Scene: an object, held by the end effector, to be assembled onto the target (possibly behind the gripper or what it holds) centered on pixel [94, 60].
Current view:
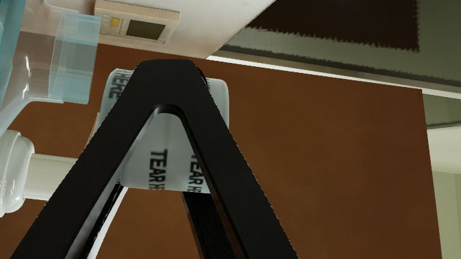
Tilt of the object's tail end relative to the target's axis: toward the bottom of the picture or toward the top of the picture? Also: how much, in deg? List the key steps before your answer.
Leading end at [107, 123]
20 mm back along its center line: [177, 130]
If it were straight, that would be at [175, 132]
The difference has a component of 2.9 px toward the top of the picture
At about 3.59 px/mm, that's 2.9 / 3.59 = 0.8 mm
Its tail end leans asin(0.8 / 20) = 2° that way, so its leading end points toward the bottom of the picture
Answer: Up, 2 degrees
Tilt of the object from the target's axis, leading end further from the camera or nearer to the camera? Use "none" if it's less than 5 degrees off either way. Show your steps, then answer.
If it were straight, the object would be seen about 92° from end-on
It's seen about 81° from end-on
Its tail end leans 92 - 81 = 11° nearer to the camera, so its leading end points further from the camera
Answer: Further
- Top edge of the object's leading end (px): [113, 68]
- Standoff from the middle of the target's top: 6.3 mm
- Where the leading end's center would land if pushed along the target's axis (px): [84, 120]
